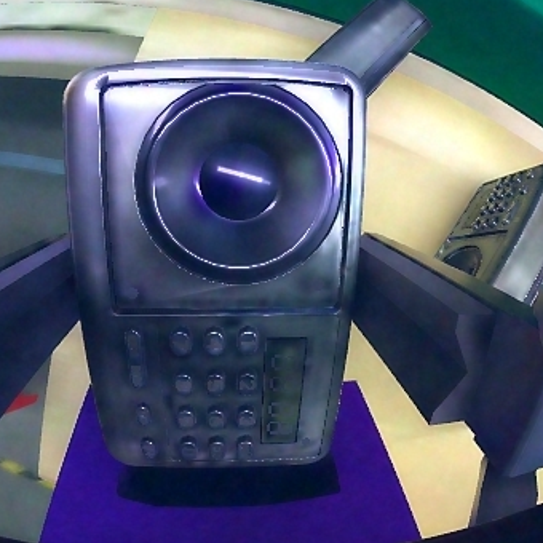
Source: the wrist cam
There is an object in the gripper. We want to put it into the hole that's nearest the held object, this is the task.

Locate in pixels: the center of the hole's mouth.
[228, 464]
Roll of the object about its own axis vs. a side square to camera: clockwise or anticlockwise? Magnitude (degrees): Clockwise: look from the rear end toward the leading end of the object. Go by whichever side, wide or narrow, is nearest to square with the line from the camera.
1° clockwise
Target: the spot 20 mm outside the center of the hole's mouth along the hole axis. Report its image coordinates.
[228, 424]
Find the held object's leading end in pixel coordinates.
[217, 441]
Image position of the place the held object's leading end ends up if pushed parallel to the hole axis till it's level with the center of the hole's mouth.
[218, 453]
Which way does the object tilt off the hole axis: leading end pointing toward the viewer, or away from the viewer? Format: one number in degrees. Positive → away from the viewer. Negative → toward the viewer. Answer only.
-8
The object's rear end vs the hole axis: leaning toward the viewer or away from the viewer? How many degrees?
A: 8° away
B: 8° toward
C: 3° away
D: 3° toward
A
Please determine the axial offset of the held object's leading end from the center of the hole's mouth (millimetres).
6
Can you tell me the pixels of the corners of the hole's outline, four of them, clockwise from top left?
[128, 427], [323, 423], [344, 498], [112, 504]
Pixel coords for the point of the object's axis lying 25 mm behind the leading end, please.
[216, 378]
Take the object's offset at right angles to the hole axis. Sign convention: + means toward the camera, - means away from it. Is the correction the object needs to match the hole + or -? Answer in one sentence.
The correction is +.
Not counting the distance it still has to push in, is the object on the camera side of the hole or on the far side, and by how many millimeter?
On the far side, 5 mm.
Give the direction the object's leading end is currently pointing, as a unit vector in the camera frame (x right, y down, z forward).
[0.00, 0.93, 0.36]
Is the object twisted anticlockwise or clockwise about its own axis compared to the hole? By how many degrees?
1° clockwise
